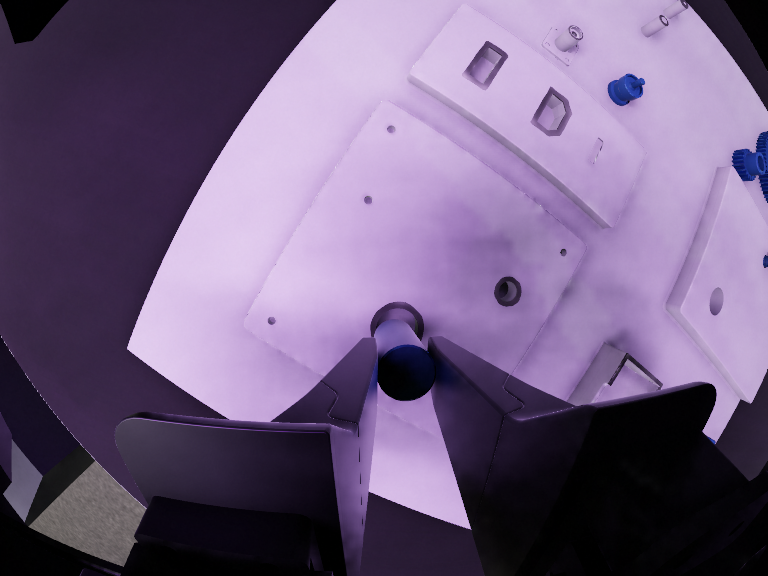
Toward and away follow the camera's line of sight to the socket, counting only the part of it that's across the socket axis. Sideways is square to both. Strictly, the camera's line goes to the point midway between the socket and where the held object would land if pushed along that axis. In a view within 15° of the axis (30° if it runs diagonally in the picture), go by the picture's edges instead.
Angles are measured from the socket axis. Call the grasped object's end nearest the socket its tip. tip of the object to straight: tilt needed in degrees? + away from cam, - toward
-5°
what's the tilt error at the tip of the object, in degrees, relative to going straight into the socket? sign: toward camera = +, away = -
-5°
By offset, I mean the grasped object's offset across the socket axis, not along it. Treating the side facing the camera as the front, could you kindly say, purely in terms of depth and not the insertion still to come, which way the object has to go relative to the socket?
Toward the front
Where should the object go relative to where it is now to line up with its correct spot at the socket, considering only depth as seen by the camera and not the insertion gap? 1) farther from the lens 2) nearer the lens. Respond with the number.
2
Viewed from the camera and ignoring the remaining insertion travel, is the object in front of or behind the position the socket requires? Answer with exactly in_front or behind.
behind
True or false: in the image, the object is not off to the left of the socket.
False
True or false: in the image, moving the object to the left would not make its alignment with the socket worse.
False
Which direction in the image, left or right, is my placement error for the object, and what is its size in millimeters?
Left, 2.7 mm
